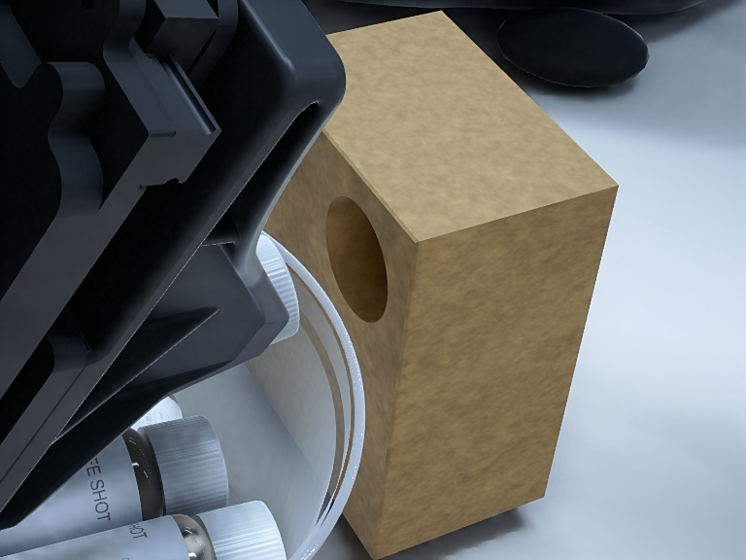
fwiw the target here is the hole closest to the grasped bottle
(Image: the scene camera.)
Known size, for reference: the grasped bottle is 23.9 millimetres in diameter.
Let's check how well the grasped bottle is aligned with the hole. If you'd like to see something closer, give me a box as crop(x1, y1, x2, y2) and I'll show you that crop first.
crop(180, 160, 410, 390)
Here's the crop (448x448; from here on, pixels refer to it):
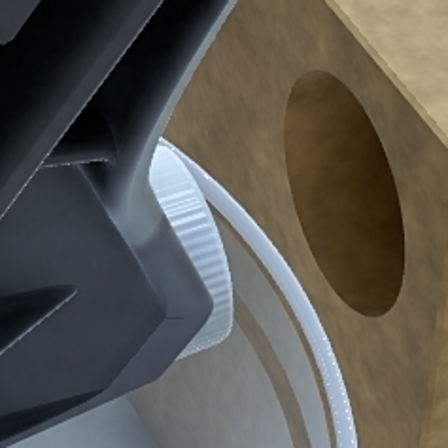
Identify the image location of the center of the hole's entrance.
[342, 194]
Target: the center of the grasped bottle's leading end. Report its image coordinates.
[192, 241]
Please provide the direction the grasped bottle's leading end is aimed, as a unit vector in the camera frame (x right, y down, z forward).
[0.89, -0.31, 0.34]
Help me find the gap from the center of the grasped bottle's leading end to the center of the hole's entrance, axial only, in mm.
16.6
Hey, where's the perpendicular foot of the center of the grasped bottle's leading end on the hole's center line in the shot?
[196, 235]
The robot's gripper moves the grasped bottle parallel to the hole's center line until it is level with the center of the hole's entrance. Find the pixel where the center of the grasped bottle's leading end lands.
[337, 200]
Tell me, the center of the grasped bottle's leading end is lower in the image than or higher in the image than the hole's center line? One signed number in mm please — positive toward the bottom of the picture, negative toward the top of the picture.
0.5
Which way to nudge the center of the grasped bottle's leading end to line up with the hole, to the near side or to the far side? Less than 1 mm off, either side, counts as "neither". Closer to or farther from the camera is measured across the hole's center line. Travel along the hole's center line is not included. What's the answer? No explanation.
Near side
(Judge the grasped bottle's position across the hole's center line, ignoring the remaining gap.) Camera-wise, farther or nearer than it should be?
Farther
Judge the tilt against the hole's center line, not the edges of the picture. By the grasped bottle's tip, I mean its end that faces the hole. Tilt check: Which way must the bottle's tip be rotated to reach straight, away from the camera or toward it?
The tip must be rotated 4° away from the camera.
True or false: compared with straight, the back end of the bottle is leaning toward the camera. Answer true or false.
false
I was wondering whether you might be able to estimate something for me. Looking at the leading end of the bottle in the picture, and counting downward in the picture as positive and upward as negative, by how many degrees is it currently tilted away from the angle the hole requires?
-3°
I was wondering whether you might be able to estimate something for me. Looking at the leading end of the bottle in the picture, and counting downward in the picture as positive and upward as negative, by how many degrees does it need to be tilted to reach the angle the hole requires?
+3°
